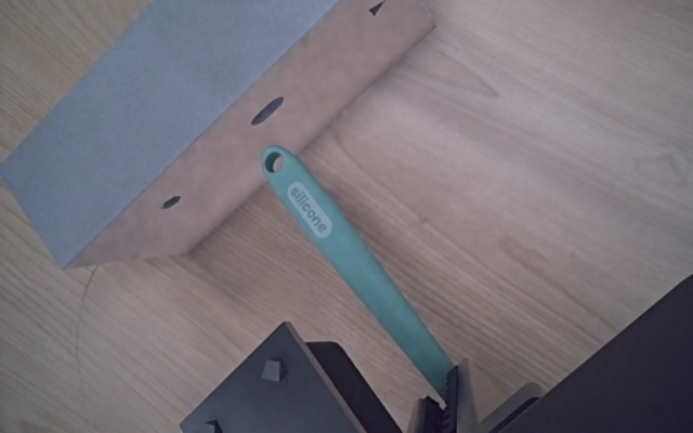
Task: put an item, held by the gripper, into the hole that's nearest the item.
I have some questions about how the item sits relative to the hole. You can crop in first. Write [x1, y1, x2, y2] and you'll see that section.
[160, 60, 380, 280]
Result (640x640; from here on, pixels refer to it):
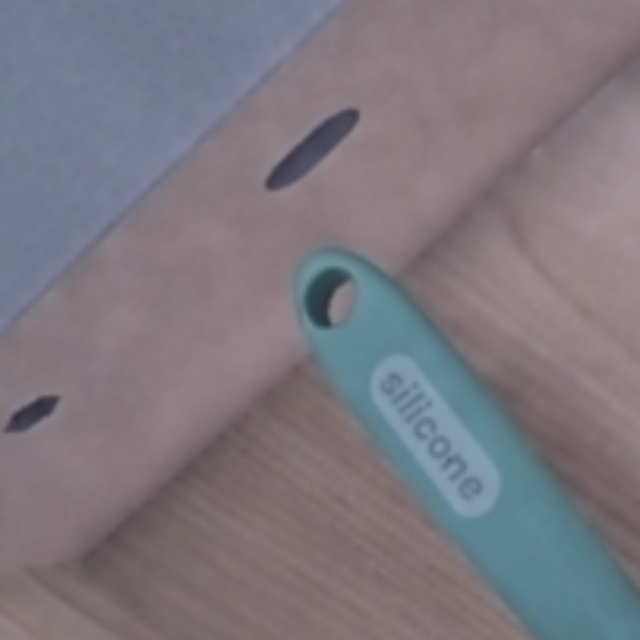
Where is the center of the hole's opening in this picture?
(312, 150)
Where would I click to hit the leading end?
(309, 260)
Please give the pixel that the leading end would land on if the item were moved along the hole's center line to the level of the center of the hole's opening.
(247, 179)
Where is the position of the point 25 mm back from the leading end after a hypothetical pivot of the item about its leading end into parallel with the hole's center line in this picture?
(426, 415)
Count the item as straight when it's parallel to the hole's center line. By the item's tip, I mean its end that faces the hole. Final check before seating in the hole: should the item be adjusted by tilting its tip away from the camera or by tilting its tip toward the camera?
It should be adjusted by tilting its tip 15° toward the camera.
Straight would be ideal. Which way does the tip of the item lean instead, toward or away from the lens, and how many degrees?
Away from the lens, 15°
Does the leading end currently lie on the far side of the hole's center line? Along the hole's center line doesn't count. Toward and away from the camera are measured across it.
No
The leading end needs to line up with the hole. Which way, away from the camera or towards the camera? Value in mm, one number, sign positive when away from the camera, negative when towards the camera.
5.1
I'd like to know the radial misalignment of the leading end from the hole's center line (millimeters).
10.2
